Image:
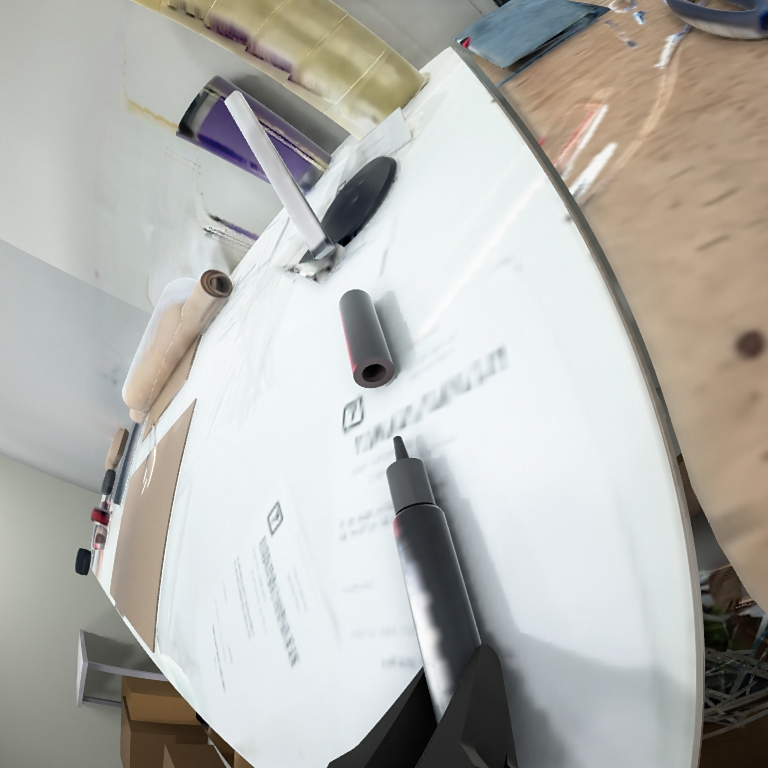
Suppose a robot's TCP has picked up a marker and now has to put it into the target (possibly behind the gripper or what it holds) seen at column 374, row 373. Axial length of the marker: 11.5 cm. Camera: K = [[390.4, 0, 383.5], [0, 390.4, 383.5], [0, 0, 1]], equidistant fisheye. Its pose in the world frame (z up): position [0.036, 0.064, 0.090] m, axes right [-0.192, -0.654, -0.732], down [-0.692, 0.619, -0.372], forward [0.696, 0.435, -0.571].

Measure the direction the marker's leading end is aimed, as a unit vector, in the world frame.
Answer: [1.00, 0.01, -0.04]

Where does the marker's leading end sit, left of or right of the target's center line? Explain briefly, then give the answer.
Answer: Leading end at [397, 437], target at [374, 373]
Gap along the axis ≈ 28.8 mm
Pushed straight in, it lands at [379, 375]
Its miss has a component of 4.6 px right
Scale that way ≈ 2.75 px/mm
Offset = 4.6 / 2.75 = 1.7 mm
So: Right

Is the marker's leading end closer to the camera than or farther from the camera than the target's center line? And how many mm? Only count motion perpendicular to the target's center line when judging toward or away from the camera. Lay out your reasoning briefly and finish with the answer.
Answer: Leading end at [397, 437], target at [374, 373]
Gap along the axis ≈ 28.8 mm
Pushed straight in, it lands at [379, 375]
Its miss has a component of 3.9 px farther from the camera
Scale that way ≈ 1.95 px/mm
Offset = 3.9 / 1.95 = 2.0 mm
So: 2.0 mm farther

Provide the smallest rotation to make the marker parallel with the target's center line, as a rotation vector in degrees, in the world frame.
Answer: [0, -3, -1]

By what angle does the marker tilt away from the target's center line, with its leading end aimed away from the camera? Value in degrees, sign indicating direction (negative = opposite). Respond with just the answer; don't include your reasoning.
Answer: 3

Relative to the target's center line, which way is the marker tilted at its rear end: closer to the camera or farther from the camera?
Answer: Closer

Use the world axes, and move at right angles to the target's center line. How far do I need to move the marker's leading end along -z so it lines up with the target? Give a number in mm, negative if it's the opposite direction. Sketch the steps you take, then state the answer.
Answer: Move right ≈ -1.7 mm, along [0.01, -0.79, -0.61]
Move farther from the camera ≈ -2.0 mm, along [0.01, 0.61, -0.79]
z: -1.7 × -0.61 + -2.0 × -0.79 = 2.6 mm
So: -2.6

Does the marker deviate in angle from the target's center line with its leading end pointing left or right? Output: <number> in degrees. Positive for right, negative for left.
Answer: 1

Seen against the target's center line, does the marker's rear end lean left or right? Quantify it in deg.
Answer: 1° left

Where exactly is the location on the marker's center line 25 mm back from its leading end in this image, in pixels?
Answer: [414, 505]

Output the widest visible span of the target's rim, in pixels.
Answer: 25

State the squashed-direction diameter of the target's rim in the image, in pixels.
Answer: 18

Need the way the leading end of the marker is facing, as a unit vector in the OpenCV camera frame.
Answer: [-0.17, -0.67, 0.72]

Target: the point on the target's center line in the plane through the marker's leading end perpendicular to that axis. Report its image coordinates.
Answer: [391, 435]
